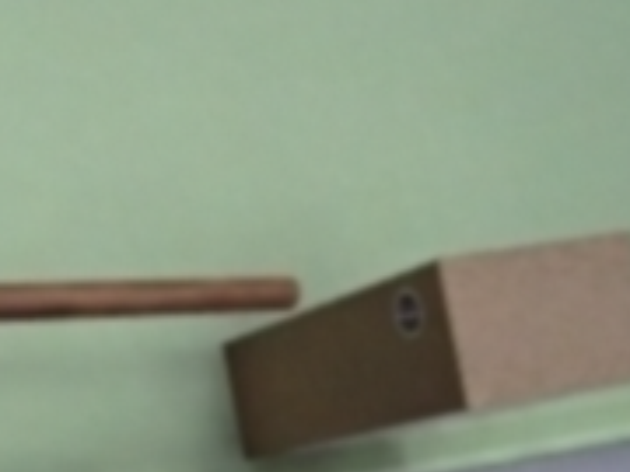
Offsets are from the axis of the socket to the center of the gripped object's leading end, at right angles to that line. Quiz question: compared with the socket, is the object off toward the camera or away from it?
Away from it
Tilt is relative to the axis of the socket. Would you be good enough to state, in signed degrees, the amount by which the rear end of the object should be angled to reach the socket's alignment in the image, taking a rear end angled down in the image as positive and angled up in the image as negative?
+6°
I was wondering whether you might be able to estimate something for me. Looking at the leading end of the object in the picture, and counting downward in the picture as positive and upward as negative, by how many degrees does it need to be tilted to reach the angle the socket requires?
-6°
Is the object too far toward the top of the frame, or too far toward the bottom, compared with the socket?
Too far toward the top
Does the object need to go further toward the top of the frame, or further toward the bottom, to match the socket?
Further toward the bottom
